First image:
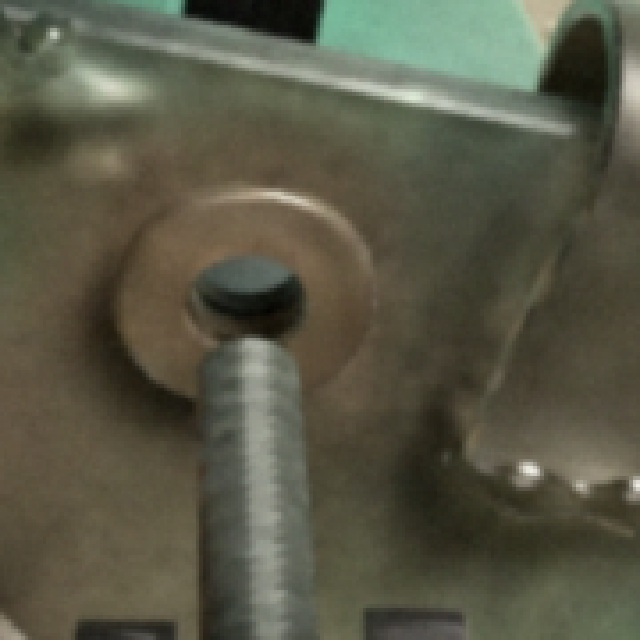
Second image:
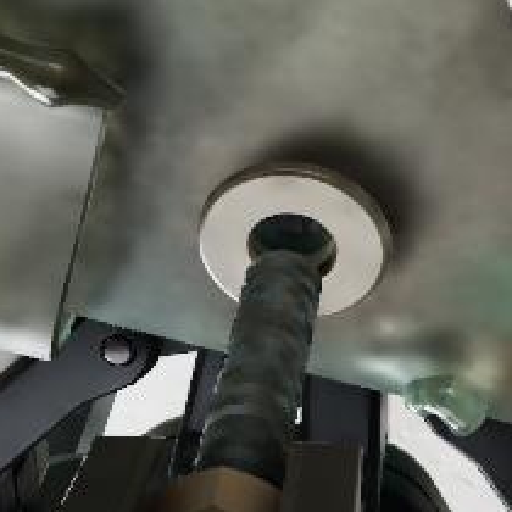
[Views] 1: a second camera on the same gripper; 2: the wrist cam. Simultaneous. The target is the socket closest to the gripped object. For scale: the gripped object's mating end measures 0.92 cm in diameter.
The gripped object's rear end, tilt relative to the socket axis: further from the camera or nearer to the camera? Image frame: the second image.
nearer
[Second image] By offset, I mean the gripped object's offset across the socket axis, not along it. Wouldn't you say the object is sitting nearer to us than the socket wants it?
Yes
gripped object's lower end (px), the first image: [247, 372]
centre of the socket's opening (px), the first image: [245, 306]
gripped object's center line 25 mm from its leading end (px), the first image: [256, 586]
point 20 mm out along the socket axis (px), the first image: [257, 444]
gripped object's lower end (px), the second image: [284, 278]
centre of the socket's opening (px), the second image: [292, 249]
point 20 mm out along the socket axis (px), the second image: [265, 365]
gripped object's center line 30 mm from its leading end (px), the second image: [243, 455]
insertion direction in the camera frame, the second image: [0.07, -0.48, 0.87]
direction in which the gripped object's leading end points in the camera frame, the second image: [0.05, -0.40, 0.91]
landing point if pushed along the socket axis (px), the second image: [293, 237]
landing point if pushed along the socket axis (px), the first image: [243, 323]
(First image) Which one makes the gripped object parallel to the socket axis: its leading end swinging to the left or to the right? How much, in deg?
left, 1°
